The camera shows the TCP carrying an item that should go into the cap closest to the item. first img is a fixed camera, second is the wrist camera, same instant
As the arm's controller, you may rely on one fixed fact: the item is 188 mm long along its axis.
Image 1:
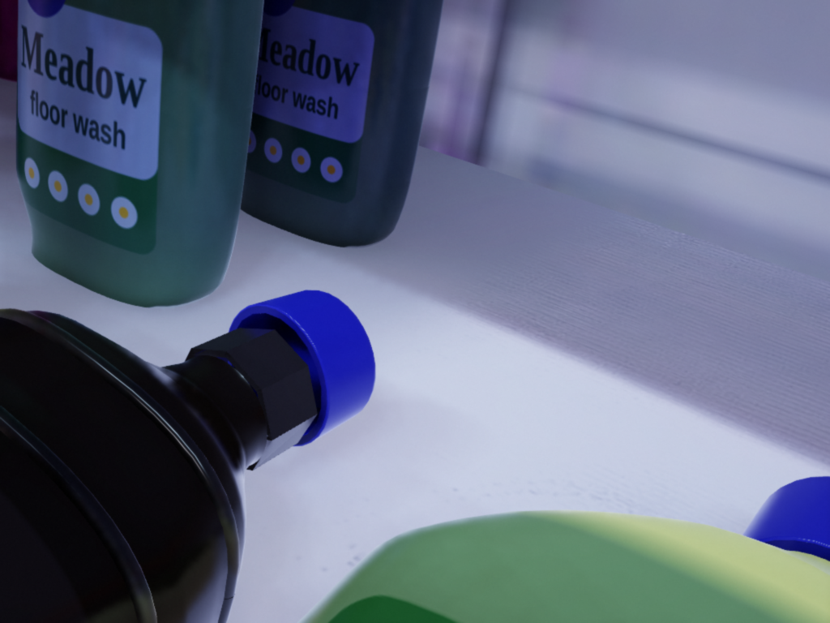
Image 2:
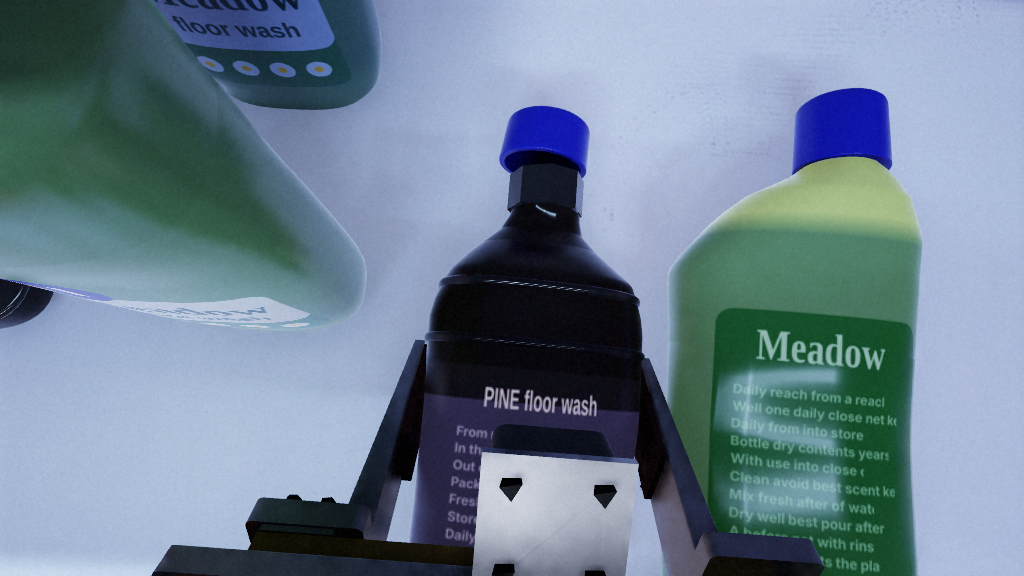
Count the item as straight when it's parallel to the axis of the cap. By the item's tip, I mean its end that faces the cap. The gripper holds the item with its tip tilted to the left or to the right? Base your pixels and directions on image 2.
The tip is tilted to the left.
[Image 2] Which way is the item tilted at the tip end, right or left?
Left
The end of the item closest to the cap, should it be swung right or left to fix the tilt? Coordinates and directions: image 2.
It should be swung right.
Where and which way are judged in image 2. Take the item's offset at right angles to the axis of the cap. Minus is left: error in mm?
2.4 mm
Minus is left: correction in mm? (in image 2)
-2.4 mm
